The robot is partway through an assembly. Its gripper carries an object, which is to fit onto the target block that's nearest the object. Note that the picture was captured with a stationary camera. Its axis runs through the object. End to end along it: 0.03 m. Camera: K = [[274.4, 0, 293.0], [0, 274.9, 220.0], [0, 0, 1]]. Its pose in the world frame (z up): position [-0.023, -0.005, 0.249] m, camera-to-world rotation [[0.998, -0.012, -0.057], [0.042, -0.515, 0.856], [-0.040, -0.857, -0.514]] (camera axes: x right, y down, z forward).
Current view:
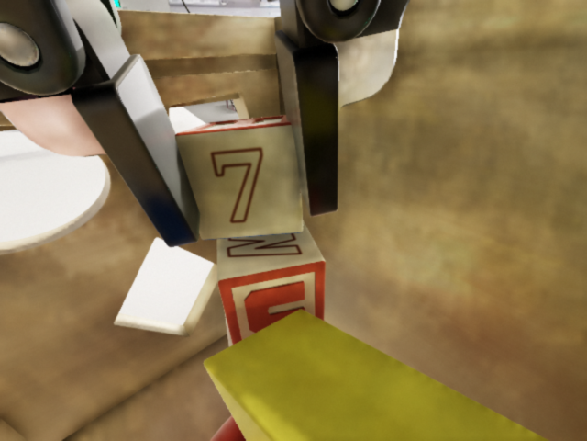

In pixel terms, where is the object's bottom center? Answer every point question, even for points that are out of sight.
[258, 216]
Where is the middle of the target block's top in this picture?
[265, 239]
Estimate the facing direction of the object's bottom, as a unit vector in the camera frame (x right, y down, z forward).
[0.09, 0.90, 0.42]
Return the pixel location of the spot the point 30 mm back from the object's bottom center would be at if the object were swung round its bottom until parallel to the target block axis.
[246, 124]
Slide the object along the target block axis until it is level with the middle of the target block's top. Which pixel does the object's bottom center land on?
[259, 224]
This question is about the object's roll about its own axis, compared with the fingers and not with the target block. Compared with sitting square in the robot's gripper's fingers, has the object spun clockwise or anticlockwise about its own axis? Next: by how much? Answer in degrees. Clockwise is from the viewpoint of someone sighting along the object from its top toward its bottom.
clockwise, 9°
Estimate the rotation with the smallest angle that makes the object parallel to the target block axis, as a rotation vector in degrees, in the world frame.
[6, 3, 0]
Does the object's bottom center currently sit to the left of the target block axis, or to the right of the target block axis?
left
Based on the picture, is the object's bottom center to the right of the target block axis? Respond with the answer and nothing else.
no
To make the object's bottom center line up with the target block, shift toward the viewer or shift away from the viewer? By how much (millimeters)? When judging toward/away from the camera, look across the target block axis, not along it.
toward, 10 mm
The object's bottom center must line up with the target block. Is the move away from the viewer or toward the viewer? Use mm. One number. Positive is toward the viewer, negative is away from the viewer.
10
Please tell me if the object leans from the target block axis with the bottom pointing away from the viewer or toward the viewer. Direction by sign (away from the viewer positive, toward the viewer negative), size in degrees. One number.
-7
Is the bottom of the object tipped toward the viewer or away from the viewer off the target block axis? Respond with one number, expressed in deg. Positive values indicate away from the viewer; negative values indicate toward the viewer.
-7
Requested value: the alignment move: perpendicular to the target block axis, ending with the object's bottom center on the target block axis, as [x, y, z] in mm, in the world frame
[3.3, -9.2, 0.0]
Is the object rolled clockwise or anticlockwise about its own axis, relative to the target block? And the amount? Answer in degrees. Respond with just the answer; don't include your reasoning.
clockwise, 14°
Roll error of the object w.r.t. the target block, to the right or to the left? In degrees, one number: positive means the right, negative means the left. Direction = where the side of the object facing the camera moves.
-14
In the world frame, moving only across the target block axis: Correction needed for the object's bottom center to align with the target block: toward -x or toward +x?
+x
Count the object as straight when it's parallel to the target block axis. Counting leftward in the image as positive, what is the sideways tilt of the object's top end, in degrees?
2°
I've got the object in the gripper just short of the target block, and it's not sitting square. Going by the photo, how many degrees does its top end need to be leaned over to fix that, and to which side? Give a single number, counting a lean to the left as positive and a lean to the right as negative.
-2°
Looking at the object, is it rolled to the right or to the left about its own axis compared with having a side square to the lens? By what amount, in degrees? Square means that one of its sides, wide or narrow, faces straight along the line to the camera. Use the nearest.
left, 11°
